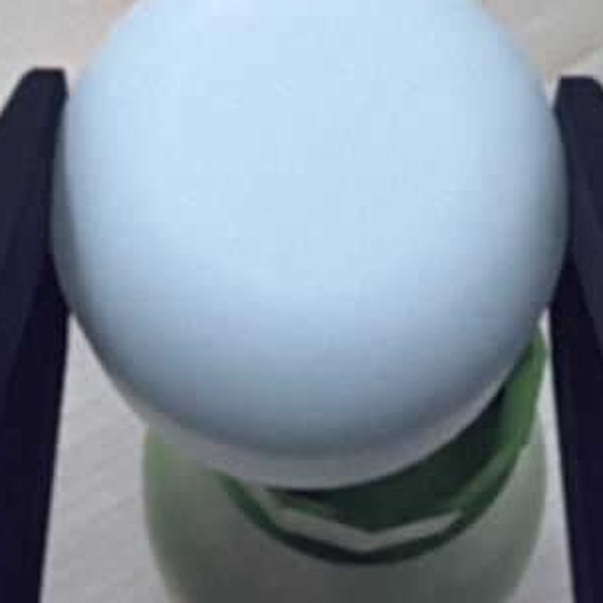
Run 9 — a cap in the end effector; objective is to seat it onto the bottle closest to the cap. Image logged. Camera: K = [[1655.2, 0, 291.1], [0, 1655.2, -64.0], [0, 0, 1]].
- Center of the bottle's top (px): (372, 347)
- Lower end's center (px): (305, 246)
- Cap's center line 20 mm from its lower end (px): (310, 186)
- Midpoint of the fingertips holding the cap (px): (311, 109)
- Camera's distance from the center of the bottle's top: 18.3 cm
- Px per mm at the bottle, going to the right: 9.3
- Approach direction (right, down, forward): [-0.01, 0.42, 0.91]

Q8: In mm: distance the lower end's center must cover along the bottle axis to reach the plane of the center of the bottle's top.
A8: Can't tell exactly from nearly end-on: about 16 to 36 mm. A look from the side would help.
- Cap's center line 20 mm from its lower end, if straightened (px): (310, 186)
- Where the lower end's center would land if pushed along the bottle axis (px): (300, 307)

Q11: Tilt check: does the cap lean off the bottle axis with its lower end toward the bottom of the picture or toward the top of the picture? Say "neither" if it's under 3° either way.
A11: neither

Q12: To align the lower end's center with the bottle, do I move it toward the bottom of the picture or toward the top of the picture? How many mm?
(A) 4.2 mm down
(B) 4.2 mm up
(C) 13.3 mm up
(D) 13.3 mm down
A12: A
